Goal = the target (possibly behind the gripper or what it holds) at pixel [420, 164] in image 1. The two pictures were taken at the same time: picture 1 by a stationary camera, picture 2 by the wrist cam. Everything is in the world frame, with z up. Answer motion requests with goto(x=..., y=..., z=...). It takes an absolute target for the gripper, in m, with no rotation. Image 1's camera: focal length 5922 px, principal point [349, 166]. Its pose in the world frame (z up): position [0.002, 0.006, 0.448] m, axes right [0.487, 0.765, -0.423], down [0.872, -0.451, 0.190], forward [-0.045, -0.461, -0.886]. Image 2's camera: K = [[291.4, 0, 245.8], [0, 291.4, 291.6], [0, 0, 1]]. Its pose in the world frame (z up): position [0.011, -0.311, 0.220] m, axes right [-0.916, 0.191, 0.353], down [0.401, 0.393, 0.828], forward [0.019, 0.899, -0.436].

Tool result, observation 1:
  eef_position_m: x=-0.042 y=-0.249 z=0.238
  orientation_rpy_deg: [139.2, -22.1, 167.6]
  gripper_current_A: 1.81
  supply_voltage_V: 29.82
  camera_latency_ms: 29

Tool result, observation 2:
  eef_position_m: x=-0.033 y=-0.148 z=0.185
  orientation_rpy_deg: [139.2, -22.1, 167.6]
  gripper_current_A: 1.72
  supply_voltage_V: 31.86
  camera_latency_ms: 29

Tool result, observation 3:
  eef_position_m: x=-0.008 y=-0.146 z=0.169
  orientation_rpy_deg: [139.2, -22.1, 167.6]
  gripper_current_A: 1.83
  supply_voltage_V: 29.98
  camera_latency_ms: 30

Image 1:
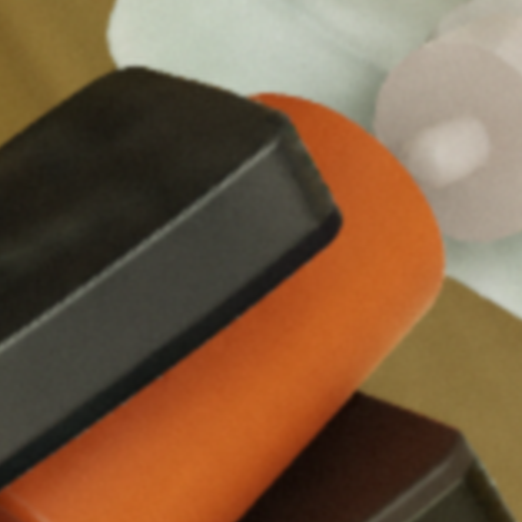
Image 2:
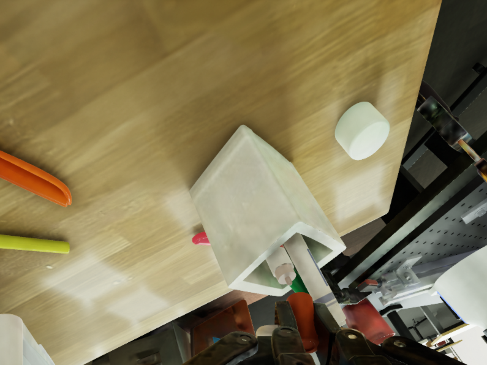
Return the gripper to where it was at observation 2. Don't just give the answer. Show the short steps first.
Now at x=-0.008 y=-0.146 z=0.169
Move by x=-0.025 y=-0.002 z=0.016
x: -0.008 - 0.025 = -0.033
y: -0.146 - 0.002 = -0.148
z: 0.169 + 0.016 = 0.185
So: goto(x=-0.033, y=-0.148, z=0.185)
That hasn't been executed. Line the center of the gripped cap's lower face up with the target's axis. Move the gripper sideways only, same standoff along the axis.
goto(x=-0.008, y=-0.146, z=0.169)
